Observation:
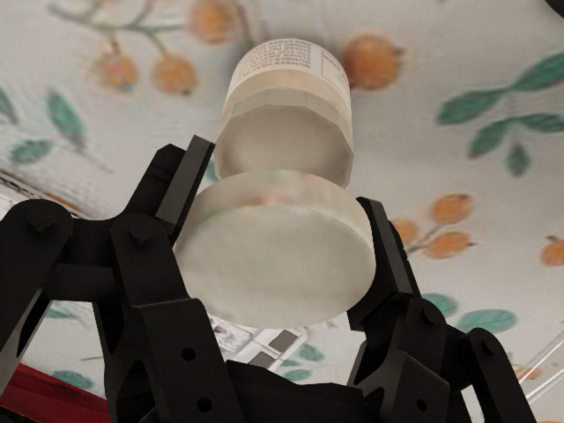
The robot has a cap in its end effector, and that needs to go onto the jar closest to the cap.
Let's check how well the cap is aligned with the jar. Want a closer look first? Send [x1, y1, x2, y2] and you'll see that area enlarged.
[110, 10, 440, 340]
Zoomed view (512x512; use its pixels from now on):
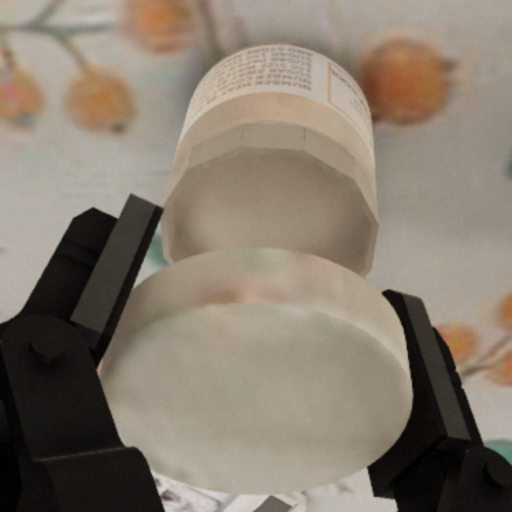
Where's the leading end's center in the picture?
(256,359)
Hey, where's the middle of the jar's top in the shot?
(267,241)
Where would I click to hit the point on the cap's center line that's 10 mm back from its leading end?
(255,401)
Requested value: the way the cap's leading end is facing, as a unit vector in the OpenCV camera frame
[0.00, -0.71, 0.70]
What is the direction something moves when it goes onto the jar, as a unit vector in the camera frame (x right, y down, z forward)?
[0.06, -0.69, 0.72]
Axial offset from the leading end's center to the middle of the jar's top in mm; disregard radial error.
36.1 mm
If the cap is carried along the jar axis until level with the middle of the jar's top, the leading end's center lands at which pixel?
(268,239)
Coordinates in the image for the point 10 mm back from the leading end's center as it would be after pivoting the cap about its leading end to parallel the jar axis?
(252,401)
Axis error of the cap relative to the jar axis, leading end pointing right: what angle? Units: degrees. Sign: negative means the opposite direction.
-4
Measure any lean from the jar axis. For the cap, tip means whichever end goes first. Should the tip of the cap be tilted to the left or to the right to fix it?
The tip should be tilted to the right.
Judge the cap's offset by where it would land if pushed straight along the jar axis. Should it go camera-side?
No.
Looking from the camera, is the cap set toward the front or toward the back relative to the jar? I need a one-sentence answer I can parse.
It is set toward the front.
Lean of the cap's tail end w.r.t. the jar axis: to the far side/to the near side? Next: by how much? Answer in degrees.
Far side, 1 degree
